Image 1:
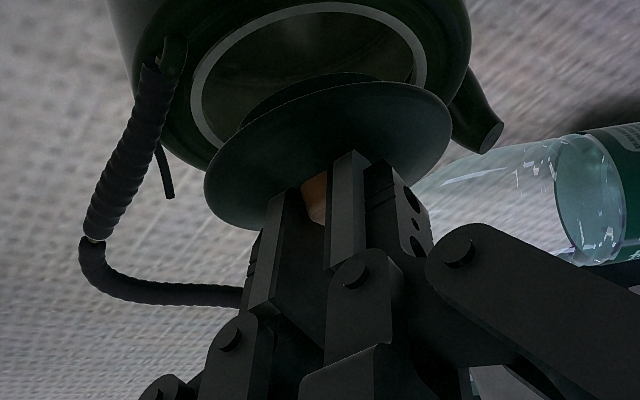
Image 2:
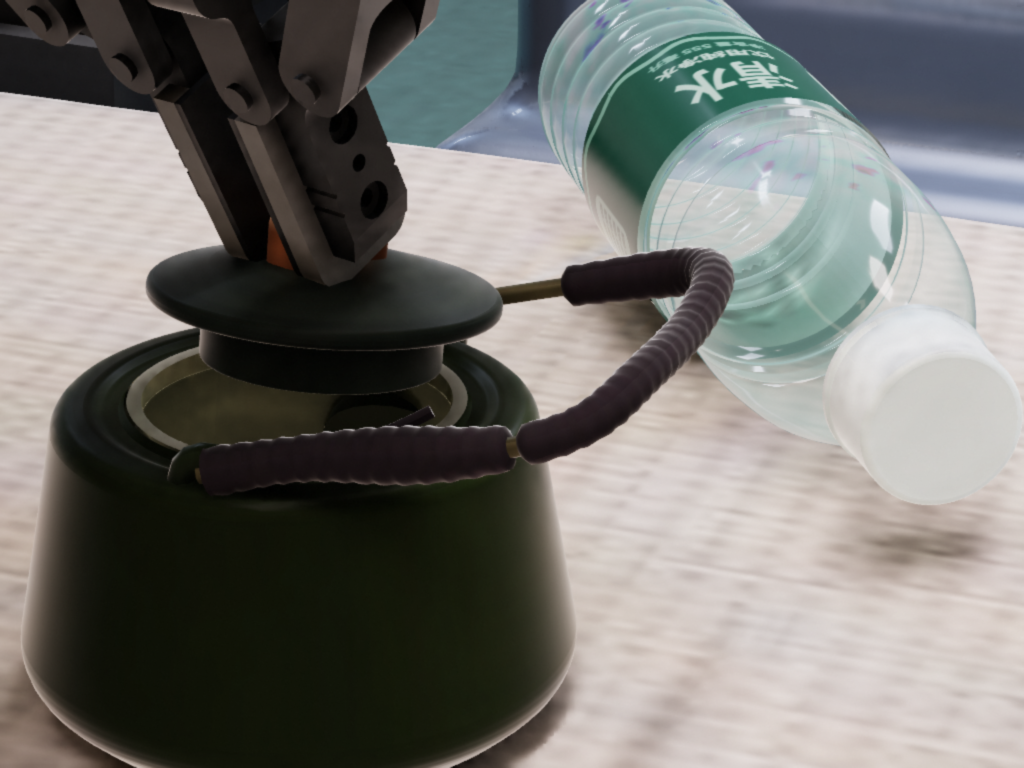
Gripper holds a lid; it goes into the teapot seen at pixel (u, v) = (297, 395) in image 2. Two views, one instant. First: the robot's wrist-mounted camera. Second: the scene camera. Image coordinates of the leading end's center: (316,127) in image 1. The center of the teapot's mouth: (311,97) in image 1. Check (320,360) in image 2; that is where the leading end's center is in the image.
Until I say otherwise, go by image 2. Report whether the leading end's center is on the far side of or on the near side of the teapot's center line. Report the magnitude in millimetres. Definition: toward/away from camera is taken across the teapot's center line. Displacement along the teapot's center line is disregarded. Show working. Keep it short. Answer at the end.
Image 2: leading end at (320,360), teapot at (297,395)
Image 1: leading end at (316,127), teapot at (311,97)
Let g be the gap along the axis, d the offset away from image 2's camera, and s the offset to the right in image 2
s ≈ 4.1 mm
In image 2 it looks 6.1 mm out along the axis: 0.92 g + 0.39 d = 6.1
In image 1 it looks -0.4 mm across the axis (right is positive): 0.96 d - 0.3 s = -0.4
Solving: g = 6.3 mm, d = 0.9 mm
So: 0.9 mm to the far side

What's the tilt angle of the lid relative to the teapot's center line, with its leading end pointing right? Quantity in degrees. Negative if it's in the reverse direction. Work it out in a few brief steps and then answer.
Leading end at (320,360)
10 mm back along its center line: (324,304)
If it were straight, that would be at (320,306)
The difference has a component of 4.2 px right
At about 5.83 px/mm, that's 4.2 / 5.83 = 0.7 mm
Its rear end leans asin(0.7 / 10) = 4° that way, so its leading end points left
So: -4

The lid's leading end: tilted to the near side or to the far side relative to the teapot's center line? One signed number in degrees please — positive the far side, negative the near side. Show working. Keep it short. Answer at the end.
Leading end at (320,360)
10 mm back along its center line: (324,304)
If it were straight, that would be at (320,306)
The difference has a component of 2.4 px to the far side
At about 2.12 px/mm, that's 2.4 / 2.12 = 1.1 mm
Its rear end leans asin(1.1 / 10) = 6° that way, so its leading end points to the near side
So: -6
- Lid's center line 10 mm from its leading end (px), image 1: (328,160)
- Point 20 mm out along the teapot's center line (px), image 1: (326,162)
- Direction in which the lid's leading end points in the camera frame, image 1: [-0.28, -0.86, 0.42]
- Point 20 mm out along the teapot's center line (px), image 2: (296,288)
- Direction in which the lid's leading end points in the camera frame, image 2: [-0.08, 0.96, 0.28]
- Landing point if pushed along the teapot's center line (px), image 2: (321,393)
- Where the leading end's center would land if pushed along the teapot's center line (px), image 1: (312,107)

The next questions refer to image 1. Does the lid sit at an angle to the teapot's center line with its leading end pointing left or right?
Left

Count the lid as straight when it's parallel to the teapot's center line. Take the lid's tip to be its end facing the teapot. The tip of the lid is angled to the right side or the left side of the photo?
It is angled to the left side.
